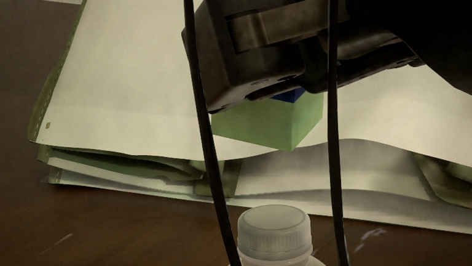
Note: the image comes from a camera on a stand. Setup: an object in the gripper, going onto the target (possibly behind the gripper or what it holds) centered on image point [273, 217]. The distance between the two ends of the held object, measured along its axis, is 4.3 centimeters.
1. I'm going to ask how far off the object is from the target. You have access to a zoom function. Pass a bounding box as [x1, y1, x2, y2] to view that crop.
[180, 76, 370, 266]
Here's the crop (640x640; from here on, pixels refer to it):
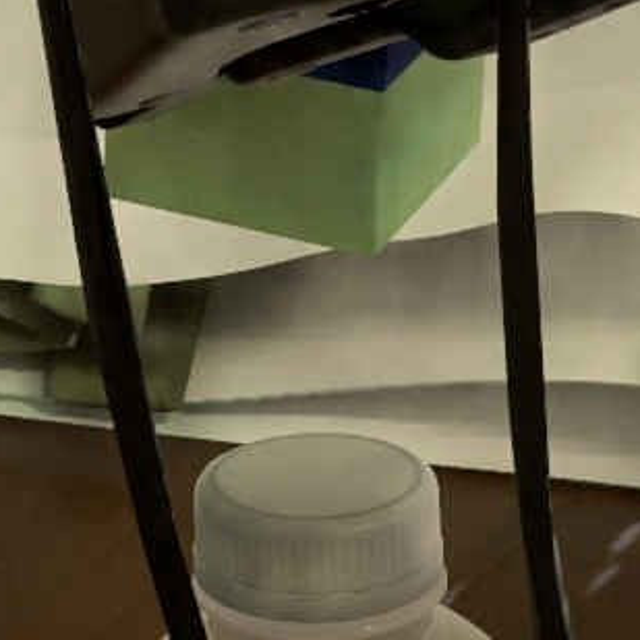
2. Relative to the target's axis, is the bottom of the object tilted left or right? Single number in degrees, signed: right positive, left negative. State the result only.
-4
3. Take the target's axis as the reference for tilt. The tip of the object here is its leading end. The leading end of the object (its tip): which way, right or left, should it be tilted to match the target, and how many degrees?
Right, 4°
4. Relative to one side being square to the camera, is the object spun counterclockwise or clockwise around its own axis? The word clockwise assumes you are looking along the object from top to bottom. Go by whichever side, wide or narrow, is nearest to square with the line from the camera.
clockwise
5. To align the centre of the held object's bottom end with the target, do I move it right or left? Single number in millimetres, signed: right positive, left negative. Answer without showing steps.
1
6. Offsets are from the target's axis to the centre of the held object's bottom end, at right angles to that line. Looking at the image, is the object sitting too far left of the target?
Yes
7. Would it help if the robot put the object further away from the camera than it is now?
Yes
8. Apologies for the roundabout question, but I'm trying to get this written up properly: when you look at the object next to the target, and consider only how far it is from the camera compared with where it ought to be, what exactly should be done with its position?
Move it farther from the camera
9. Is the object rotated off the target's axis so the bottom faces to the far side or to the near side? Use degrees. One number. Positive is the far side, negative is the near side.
6
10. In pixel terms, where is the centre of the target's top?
(315, 475)
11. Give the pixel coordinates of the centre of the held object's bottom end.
(294, 170)
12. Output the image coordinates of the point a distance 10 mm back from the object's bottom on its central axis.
(298, 87)
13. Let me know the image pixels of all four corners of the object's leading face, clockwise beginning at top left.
(102, 197), (220, 87), (481, 143), (374, 259)
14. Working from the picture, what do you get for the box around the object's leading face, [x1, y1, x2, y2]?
[102, 87, 481, 259]
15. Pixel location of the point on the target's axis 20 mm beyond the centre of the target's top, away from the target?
(310, 311)
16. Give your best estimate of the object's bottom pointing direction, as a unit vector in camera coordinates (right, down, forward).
[-0.03, 0.90, 0.44]
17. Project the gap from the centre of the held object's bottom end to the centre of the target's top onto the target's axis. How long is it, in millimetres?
37 mm
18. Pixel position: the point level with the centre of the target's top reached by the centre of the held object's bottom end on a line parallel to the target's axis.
(304, 481)
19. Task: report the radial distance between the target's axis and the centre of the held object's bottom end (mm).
2 mm
